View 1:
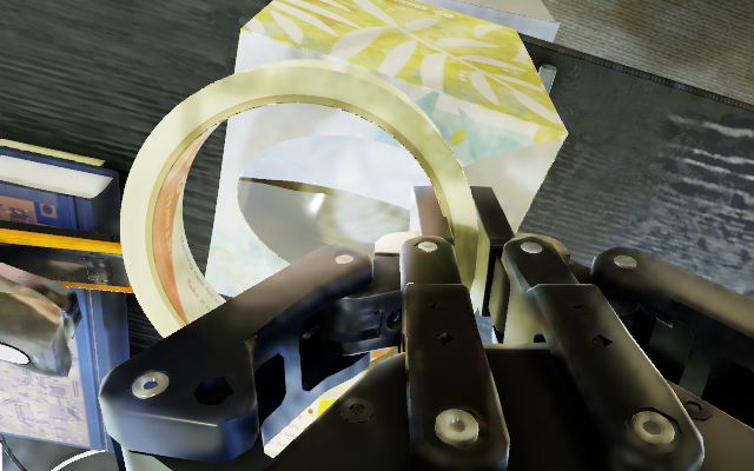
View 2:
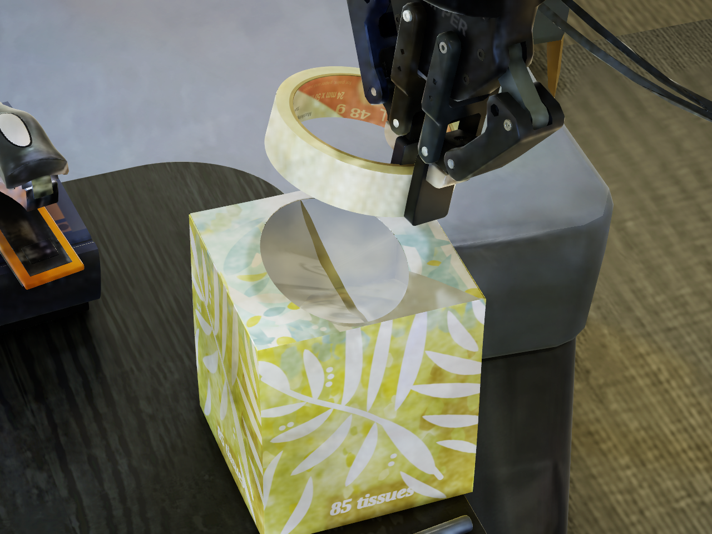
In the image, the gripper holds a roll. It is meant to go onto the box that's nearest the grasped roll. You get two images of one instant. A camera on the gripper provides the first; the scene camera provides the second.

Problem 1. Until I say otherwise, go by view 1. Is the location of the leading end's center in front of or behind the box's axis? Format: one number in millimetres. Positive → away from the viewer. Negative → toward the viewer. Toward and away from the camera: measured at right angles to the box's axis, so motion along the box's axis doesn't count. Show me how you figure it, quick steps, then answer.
View 1: leading end at [309, 221], box at [363, 221]
View 2: leading end at [360, 161], box at [333, 254]
Let g be the gap along the axis, d the offset away from view 1's camera, and s the offset to the right in view 1
s ≈ -17.3 mm
In view 1 it looks 2.9 mm out along the axis: 0.55 g + 0.83 d + 0.06 s = 2.9
In view 2 it looks 44.4 mm out along the axis: 0.79 g - 0.22 d - 0.58 s = 44.4
Solving: g = 37.8 mm, d = -20.3 mm
Answer: -20.3
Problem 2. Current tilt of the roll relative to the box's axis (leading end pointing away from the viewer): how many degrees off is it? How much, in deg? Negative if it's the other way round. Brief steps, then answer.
If it were straight, the roll would be seen about 35° from end-on
It's seen about 20° from end-on
Its back end leans 35 - 20 = 15° toward the viewer, so its leading end points away from the viewer
Answer: +15
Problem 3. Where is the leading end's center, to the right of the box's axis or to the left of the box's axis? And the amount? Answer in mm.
left, 17.3 mm
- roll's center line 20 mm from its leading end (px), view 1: [301, 245]
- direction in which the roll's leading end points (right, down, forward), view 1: [0.00, -0.35, 0.94]
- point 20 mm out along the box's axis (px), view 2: [333, 221]
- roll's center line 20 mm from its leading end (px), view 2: [370, 126]
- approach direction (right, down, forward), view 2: [0.00, 0.78, 0.62]
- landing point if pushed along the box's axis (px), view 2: [360, 224]
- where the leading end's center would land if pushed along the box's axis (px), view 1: [328, 163]
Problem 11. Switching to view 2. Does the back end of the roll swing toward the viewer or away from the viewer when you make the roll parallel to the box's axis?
toward
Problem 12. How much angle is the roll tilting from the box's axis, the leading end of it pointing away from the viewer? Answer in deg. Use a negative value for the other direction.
-4
